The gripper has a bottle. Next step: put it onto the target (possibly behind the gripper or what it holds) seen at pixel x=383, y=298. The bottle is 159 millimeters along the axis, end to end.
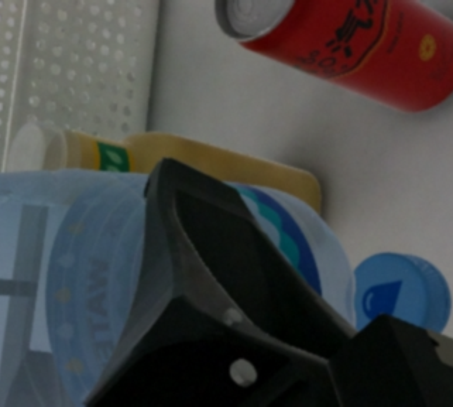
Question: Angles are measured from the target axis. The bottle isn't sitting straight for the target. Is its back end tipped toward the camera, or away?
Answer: Toward
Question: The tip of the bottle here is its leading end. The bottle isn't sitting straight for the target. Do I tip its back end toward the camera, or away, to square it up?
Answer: Away
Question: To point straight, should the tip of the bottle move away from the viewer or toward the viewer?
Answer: toward
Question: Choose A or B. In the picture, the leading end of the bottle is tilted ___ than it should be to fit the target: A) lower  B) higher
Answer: B
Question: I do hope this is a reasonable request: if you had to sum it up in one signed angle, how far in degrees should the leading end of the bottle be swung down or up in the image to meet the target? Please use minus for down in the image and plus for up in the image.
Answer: -7°
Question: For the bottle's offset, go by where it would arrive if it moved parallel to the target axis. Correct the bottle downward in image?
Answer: No
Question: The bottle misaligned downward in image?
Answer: Yes
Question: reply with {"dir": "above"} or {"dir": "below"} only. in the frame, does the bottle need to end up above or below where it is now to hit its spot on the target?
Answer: {"dir": "above"}
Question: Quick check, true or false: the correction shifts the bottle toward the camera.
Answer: True
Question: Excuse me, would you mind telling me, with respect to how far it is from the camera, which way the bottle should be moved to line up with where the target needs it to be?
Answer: Nearer the camera
